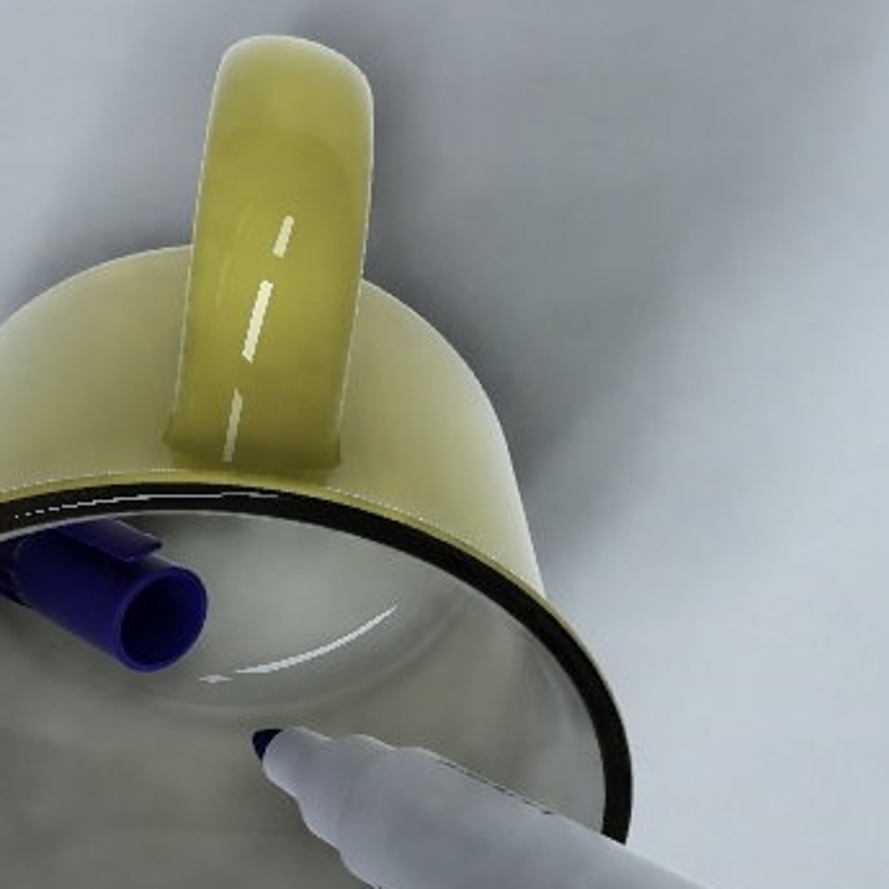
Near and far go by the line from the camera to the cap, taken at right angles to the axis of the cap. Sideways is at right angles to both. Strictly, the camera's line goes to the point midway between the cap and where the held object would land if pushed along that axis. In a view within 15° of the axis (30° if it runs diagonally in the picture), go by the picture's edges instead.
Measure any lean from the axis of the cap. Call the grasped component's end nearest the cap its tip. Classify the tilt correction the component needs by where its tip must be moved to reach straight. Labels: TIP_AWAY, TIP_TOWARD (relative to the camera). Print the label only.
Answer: TIP_TOWARD

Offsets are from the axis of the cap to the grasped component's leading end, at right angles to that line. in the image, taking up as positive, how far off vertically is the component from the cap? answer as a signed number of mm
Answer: -7.2 mm

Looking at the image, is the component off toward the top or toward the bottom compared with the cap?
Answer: It's off toward the bottom of the image.

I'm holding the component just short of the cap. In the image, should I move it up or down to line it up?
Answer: up
